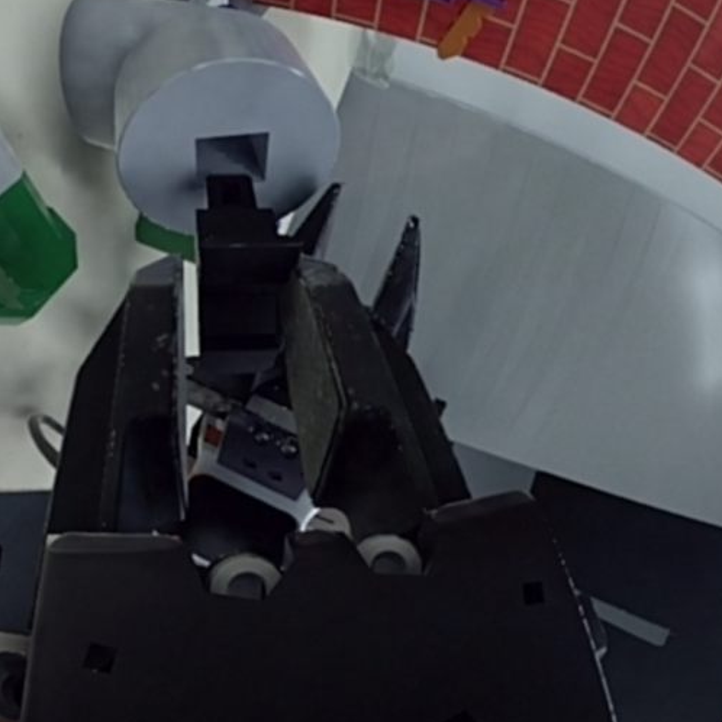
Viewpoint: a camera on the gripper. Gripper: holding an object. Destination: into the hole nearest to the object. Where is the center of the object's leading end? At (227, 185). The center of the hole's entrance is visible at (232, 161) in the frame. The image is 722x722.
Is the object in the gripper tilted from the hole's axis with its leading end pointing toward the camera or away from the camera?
Away

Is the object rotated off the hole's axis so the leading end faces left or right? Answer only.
Right

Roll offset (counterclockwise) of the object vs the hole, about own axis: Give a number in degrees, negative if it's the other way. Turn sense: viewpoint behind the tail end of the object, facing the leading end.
-2

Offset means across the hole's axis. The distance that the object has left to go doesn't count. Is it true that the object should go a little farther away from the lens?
No

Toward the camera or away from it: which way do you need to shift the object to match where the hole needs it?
Toward
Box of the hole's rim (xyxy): [194, 131, 269, 188]
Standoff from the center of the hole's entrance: 3.6 mm
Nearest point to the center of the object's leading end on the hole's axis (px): (234, 169)
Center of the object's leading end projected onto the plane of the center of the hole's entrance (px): (224, 176)
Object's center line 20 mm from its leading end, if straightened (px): (241, 241)
